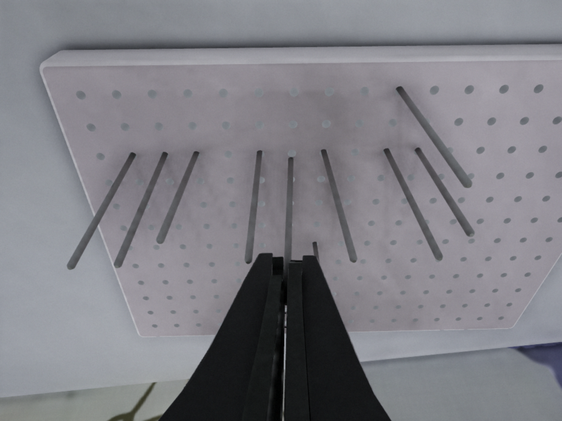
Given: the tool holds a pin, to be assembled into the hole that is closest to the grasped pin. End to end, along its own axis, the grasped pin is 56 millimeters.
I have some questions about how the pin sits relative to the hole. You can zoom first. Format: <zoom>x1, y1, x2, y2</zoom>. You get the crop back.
<zoom>270, 130, 370, 230</zoom>
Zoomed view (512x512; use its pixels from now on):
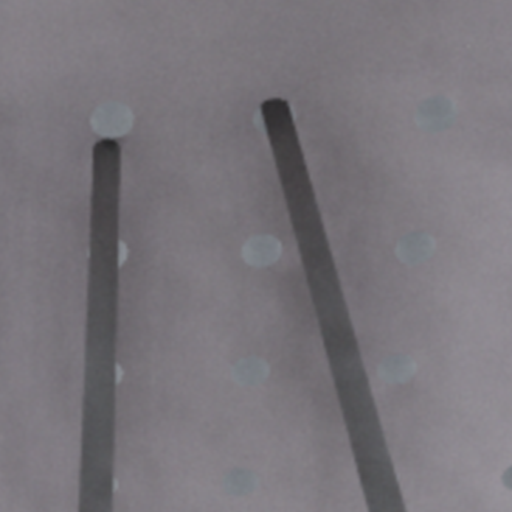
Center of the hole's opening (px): (112, 119)
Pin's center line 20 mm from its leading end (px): (100, 342)
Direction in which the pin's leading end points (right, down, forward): [0.04, -0.63, 0.77]
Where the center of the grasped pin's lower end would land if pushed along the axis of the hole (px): (106, 142)

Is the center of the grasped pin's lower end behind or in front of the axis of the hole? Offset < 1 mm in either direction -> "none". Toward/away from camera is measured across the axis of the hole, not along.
Behind

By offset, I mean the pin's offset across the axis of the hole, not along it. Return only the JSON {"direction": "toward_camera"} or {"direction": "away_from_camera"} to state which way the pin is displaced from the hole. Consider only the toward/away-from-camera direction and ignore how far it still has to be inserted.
{"direction": "away_from_camera"}

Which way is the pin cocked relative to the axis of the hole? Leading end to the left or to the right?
Right

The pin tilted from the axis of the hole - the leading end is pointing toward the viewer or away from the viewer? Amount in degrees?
1° toward
